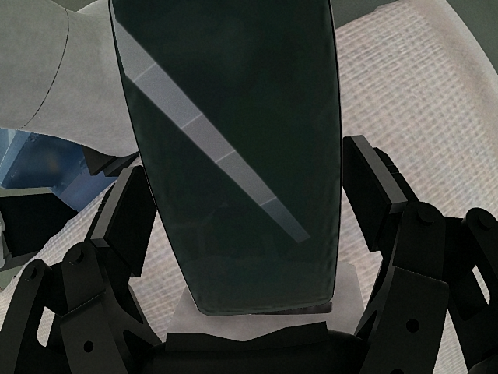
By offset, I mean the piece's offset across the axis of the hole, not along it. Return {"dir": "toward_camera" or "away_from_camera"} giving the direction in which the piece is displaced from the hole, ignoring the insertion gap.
{"dir": "toward_camera"}
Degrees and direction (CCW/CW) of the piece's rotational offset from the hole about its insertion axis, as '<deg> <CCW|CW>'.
8.8 CCW
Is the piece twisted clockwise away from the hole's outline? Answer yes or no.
No
